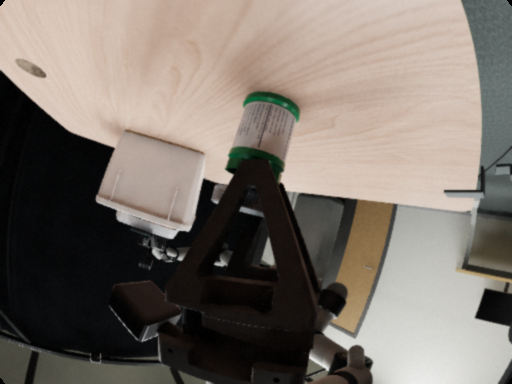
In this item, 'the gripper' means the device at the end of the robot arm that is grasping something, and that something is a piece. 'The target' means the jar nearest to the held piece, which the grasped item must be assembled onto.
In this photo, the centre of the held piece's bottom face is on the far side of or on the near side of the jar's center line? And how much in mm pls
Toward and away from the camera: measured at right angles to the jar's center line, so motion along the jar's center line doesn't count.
Can't tell exactly from this view: somewhere between 15.0 mm to the near side and 2.0 mm to the far side. A closer look or another angle would help.

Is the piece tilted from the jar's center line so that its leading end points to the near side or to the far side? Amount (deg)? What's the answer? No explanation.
far side, 4°

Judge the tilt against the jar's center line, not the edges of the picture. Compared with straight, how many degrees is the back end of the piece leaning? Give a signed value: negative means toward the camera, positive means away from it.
-4°
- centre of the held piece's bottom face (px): (247, 195)
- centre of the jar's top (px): (252, 177)
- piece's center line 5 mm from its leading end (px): (245, 203)
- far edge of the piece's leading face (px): (246, 199)
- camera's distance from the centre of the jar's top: 13.5 cm
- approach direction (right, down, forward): [0.27, -0.96, 0.09]
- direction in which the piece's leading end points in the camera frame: [0.26, -0.95, 0.17]
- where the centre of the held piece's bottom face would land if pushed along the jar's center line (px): (253, 176)
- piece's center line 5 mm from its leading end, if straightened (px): (245, 203)
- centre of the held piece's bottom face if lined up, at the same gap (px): (246, 195)
